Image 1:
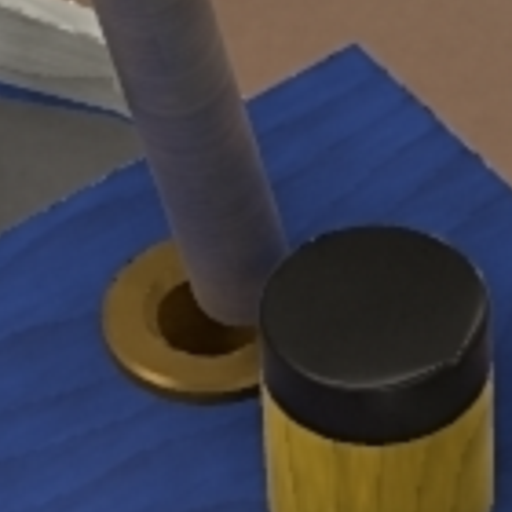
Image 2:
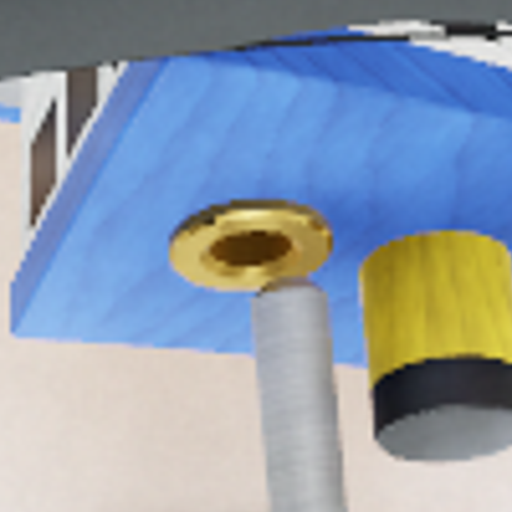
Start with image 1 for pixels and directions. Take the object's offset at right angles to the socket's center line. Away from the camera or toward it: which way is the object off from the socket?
toward

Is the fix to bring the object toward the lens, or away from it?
Away from the lens, 1.9 mm.

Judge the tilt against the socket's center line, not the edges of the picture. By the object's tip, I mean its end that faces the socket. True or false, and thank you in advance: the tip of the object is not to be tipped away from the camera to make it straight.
True

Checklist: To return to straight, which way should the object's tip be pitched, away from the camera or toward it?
The tip should be pitched 14° toward the camera.

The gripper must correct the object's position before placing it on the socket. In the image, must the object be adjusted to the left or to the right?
To the left

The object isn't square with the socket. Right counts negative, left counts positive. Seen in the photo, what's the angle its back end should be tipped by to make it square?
-8°

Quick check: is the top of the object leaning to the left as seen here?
Yes.
